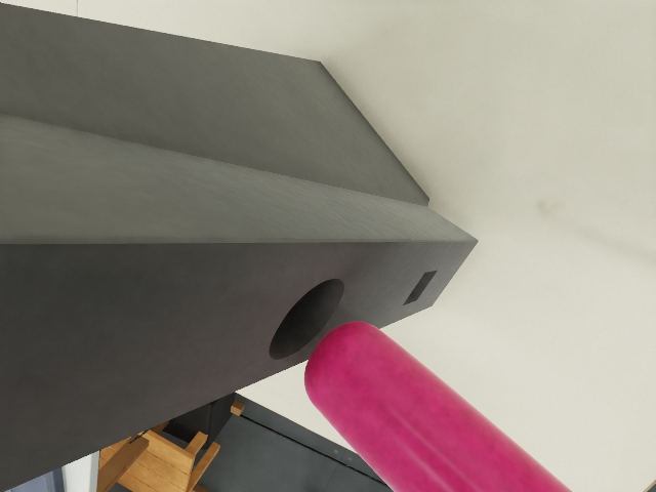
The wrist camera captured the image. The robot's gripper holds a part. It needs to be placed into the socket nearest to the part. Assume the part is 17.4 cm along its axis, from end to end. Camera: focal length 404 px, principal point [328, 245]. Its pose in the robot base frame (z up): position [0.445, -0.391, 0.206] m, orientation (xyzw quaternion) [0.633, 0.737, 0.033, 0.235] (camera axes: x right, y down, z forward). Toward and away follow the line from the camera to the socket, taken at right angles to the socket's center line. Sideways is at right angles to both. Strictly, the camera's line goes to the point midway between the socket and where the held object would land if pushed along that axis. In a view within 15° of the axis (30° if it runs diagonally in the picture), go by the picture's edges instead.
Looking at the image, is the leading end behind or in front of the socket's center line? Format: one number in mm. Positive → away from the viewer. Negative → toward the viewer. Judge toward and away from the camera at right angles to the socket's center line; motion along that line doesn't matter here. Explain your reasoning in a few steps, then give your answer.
Leading end at [322, 343], socket at [308, 319]
Gap along the axis ≈ 4.2 mm
Pushed straight in, it lands at [309, 330]
Its miss has a component of 8.3 px away from the viewer
Scale that way ≈ 1.56 px/mm
Offset = 8.3 / 1.56 = 5.3 mm
Answer: 5.3
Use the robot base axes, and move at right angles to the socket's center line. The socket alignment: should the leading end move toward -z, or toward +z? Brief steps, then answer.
Move toward the bottom of the picture ≈ -1.7 mm, along [0.64, -0.47, 0.61]
Move away from the viewer ≈ -5.3 mm, along [0.71, 0.06, -0.70]
z: -1.7 × 0.61 + -5.3 × -0.7 = 2.7 mm
Answer: +z
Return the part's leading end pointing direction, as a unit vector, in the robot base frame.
[-0.29, -0.89, -0.35]
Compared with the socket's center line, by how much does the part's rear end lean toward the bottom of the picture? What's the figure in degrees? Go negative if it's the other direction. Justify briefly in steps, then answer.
Leading end at [322, 343]
30 mm back along its center line: [431, 445]
If it were straight, that would be at [429, 447]
The difference has a component of 2.9 px toward the top of the picture
At about 5.27 px/mm, that's 2.9 / 5.27 = 0.6 mm
Its rear end leans asin(0.6 / 30) = 1° that way, so its leading end points toward the bottom of the picture
Answer: -1
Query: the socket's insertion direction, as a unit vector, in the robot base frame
[-0.29, -0.88, -0.37]
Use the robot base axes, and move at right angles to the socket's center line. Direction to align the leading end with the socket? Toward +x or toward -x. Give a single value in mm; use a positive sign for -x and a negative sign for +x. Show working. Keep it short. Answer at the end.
Move toward the bottom of the picture ≈ -1.7 mm, along [0.64, -0.47, 0.61]
Move away from the viewer ≈ -5.3 mm, along [0.71, 0.06, -0.70]
x: -1.7 × 0.64 + -5.3 × 0.71 = -4.9 mm
Answer: 4.9
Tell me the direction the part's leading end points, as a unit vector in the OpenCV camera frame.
[-0.71, -0.56, 0.42]
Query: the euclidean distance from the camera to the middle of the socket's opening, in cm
9.0 cm
